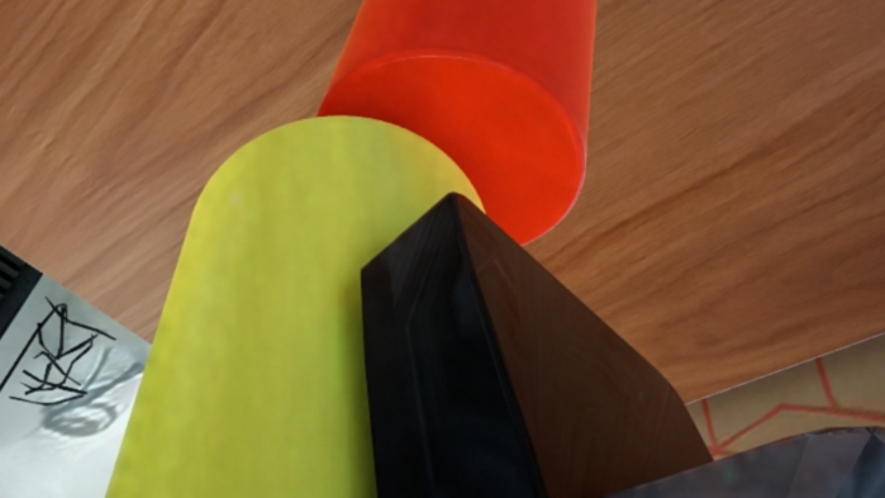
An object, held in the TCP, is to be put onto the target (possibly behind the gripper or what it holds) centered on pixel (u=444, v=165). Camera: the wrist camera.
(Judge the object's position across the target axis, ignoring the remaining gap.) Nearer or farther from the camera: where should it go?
nearer
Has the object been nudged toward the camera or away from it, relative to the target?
Away from it
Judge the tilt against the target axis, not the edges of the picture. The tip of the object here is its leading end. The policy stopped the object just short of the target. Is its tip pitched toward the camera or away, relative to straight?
Its tip is pitched away from the camera.
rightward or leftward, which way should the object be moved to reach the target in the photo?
rightward
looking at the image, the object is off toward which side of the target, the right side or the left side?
the left side
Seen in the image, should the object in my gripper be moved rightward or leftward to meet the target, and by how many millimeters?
Rightward, 8 mm
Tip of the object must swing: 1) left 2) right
2
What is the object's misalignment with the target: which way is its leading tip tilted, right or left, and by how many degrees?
Left, 10 degrees
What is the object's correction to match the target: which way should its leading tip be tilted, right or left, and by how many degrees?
Right, 10 degrees
